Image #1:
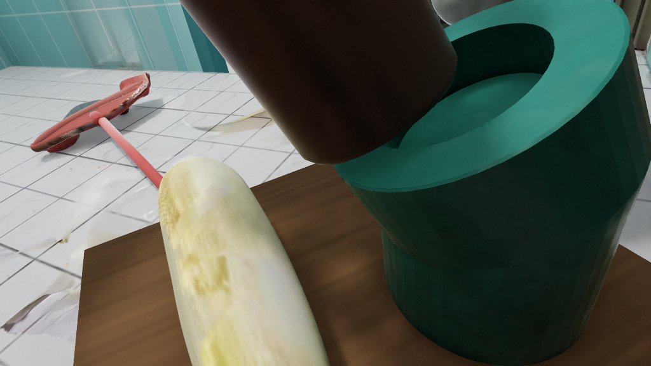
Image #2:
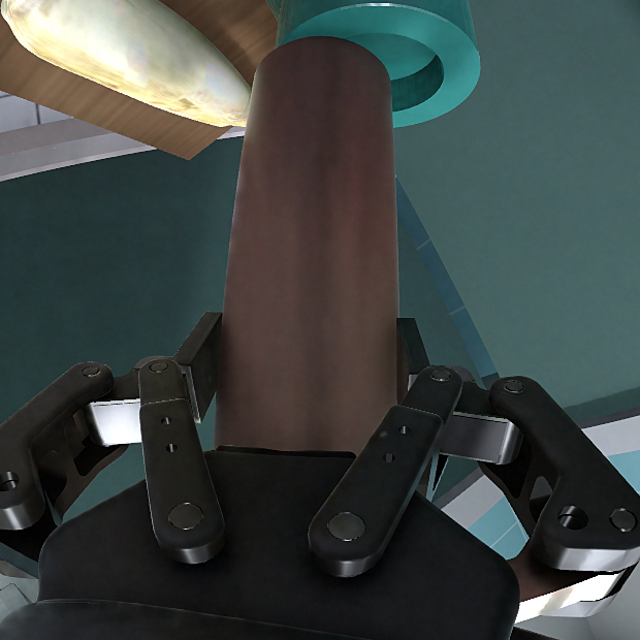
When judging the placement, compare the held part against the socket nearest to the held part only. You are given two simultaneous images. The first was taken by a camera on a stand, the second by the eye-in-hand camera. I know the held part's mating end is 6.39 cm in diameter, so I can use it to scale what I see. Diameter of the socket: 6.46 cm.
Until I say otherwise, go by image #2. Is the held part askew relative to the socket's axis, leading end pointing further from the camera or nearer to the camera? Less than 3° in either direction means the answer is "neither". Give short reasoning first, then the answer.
Leading end at (322, 82)
50 mm back along its center line: (317, 171)
If it were straight, that would be at (318, 177)
The difference has a component of 5.3 px nearer to the camera
At about 1.02 px/mm, that's 5.3 / 1.02 = 5.2 mm
Its tail end leans asin(5.2 / 50) = 6° that way, so its leading end points further from the camera
Answer: further
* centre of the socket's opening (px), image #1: (449, 83)
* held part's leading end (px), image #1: (376, 109)
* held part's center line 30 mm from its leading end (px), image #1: (330, 38)
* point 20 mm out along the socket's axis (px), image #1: (424, 33)
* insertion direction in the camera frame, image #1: [0.56, 0.67, 0.48]
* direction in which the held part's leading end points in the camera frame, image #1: [0.57, 0.72, 0.39]
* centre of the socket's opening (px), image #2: (377, 77)
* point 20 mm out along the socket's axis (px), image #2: (378, 111)
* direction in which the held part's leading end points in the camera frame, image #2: [0.02, -0.93, 0.36]
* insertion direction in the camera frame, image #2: [0.01, -0.96, 0.27]
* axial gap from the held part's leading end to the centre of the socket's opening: 4.9 mm
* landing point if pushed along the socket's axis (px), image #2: (322, 74)
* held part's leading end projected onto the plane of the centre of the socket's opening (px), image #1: (383, 119)
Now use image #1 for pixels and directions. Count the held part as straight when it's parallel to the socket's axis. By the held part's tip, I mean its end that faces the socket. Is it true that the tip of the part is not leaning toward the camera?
No
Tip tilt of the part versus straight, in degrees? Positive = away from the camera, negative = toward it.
-6°
